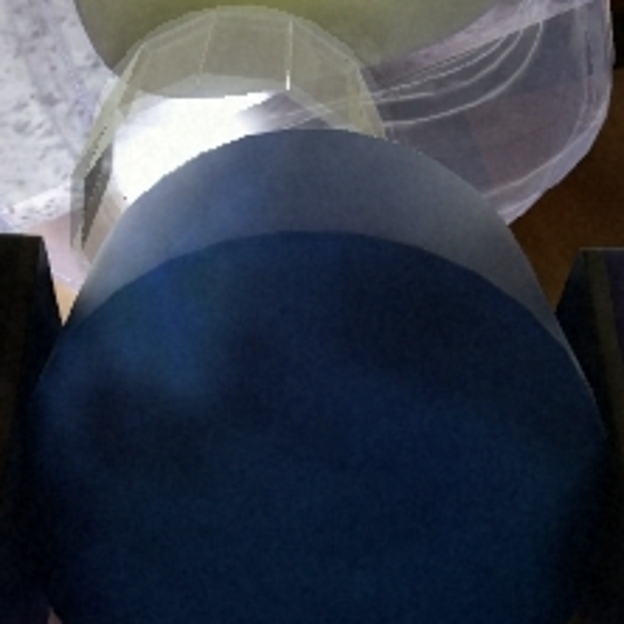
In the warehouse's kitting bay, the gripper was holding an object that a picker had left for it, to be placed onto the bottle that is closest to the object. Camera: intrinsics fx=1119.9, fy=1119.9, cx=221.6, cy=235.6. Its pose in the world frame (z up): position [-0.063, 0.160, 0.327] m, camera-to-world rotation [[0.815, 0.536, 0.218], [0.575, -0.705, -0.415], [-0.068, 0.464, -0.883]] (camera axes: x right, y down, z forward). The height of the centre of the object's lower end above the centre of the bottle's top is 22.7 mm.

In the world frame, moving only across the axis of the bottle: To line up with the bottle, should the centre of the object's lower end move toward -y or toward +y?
-y

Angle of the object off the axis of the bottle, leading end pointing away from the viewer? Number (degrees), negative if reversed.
6

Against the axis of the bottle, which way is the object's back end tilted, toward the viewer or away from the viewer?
Toward

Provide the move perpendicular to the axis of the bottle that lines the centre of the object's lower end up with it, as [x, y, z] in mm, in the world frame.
[-6.9, -4.9, 0.0]
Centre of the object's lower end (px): [307, 345]
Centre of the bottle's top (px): [230, 228]
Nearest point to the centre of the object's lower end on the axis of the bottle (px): [214, 342]

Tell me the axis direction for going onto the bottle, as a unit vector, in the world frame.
[0.00, 0.00, -1.00]
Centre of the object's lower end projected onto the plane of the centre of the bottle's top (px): [307, 231]
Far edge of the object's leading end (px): [291, 537]
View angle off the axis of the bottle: 28 degrees
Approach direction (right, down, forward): [0.07, -0.46, 0.88]

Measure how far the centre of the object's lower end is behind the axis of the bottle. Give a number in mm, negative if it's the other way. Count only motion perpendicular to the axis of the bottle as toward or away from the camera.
-0.4

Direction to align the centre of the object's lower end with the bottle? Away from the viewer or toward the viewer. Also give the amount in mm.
Away, 0.4 mm
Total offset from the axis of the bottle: 8.5 mm
